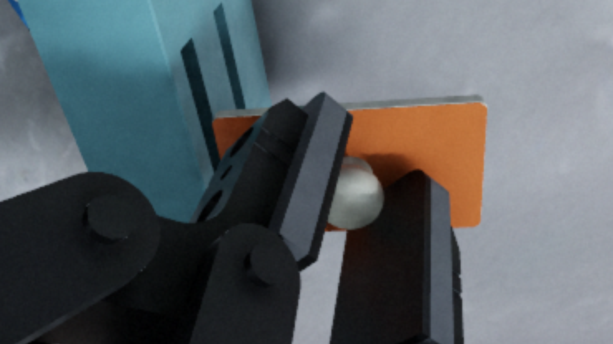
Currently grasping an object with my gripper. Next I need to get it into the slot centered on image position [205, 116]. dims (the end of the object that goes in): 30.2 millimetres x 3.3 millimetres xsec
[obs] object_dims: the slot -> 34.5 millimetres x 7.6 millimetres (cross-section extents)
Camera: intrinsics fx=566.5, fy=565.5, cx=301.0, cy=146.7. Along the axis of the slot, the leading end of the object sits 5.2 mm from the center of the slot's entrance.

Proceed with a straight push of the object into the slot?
Not yet. Tilt the object's rear end 4° toward the camera, pivoting on its leading end. Move the object 13.2 mm up in the image and 3.4 mm away from the camera. Then guide it straight in.

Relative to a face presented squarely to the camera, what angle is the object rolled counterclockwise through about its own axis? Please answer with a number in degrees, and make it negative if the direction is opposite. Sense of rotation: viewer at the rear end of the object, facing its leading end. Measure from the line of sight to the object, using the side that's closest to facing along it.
34
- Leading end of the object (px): (226, 175)
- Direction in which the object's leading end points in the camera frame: [-0.99, 0.05, 0.14]
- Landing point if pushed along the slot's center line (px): (203, 176)
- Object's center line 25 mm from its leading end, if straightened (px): (341, 171)
